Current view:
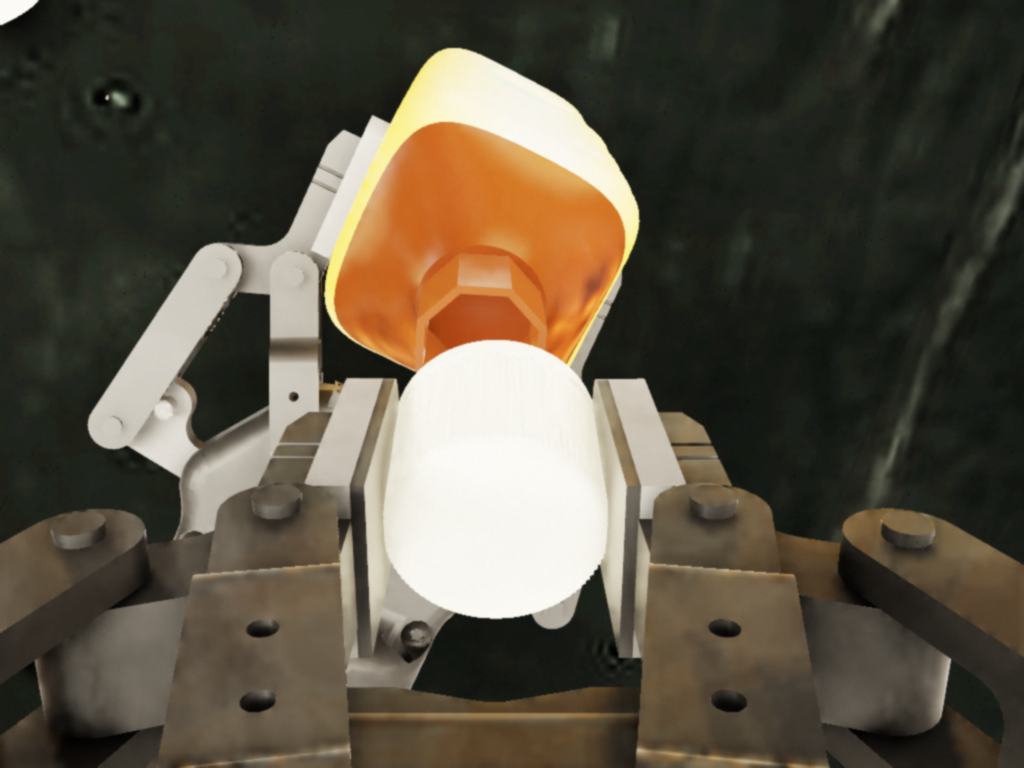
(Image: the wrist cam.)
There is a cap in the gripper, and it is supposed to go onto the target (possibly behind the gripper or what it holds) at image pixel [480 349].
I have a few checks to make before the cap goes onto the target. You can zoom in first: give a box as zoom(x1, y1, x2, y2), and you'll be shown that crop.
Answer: zoom(270, 210, 720, 660)
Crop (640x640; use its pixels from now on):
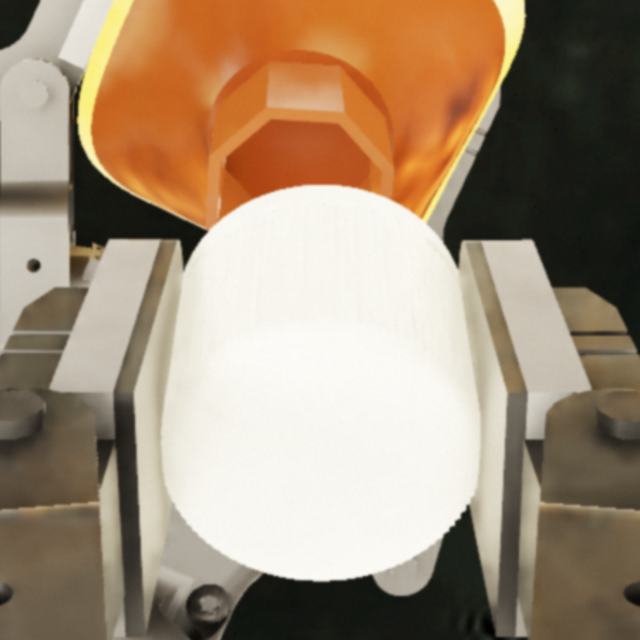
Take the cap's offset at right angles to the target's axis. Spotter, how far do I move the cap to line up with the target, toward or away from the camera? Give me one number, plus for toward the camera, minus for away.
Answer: +2 mm
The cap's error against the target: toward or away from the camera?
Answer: Away
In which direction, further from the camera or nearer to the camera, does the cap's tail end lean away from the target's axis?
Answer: further
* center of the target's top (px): [298, 198]
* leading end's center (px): [321, 310]
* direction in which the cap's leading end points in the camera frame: [-0.02, -0.50, 0.87]
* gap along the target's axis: 28 mm
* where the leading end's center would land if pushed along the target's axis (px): [318, 216]
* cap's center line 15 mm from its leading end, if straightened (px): [322, 373]
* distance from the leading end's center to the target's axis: 3 mm
